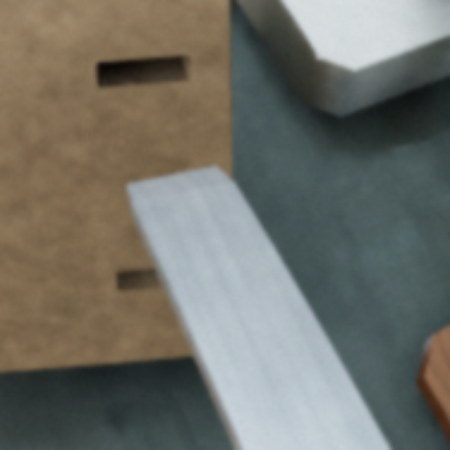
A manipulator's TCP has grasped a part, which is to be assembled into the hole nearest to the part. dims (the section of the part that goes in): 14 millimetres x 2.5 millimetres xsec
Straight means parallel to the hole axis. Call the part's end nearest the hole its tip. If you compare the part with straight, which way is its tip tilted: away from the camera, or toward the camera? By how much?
Toward the camera, 9 degrees

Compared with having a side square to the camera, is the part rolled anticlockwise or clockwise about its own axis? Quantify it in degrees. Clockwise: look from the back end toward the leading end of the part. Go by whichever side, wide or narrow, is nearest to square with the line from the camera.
21 degrees clockwise

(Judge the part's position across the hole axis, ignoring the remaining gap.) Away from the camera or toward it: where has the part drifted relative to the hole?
Toward it

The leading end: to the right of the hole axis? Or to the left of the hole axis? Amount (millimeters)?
1.2 mm right

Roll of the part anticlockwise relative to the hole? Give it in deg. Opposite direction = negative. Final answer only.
0

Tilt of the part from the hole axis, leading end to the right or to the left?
Left
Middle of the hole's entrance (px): (143, 71)
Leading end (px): (172, 176)
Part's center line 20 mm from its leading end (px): (225, 278)
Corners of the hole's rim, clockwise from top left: (95, 62), (189, 55), (190, 80), (98, 88)
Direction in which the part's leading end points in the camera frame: [-0.25, -0.67, 0.70]
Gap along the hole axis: 40.1 mm
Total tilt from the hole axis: 15 degrees
